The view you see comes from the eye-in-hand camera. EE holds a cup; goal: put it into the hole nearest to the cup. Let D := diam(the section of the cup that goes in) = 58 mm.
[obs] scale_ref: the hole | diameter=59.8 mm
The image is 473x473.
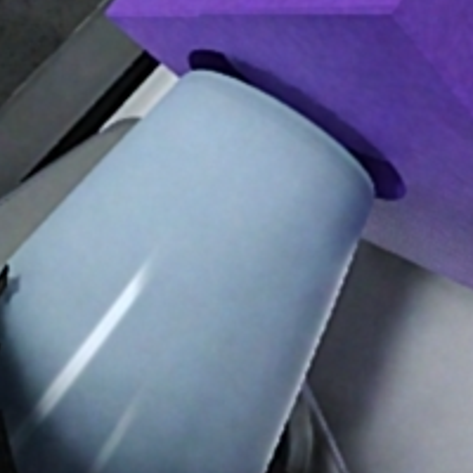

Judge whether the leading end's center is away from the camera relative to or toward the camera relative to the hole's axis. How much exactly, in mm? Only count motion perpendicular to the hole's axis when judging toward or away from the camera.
Hard to tell from this view: somewhere between 3.0 mm away and 14.0 mm away. I'd look again from closer, or from another side.
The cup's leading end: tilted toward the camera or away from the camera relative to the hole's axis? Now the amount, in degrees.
away, 1 degree
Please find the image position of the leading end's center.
(278, 134)
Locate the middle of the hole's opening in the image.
(290, 128)
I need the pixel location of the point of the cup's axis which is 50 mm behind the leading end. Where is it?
(161, 312)
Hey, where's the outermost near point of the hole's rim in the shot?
(311, 97)
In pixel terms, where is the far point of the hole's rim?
(276, 148)
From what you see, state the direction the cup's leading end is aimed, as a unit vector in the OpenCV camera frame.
[0.56, -0.79, 0.25]
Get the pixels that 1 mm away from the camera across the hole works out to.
1.0
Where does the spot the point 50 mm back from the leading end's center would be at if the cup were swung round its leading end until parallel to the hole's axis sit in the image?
(160, 311)
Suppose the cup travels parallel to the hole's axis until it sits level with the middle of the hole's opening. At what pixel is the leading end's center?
(281, 129)
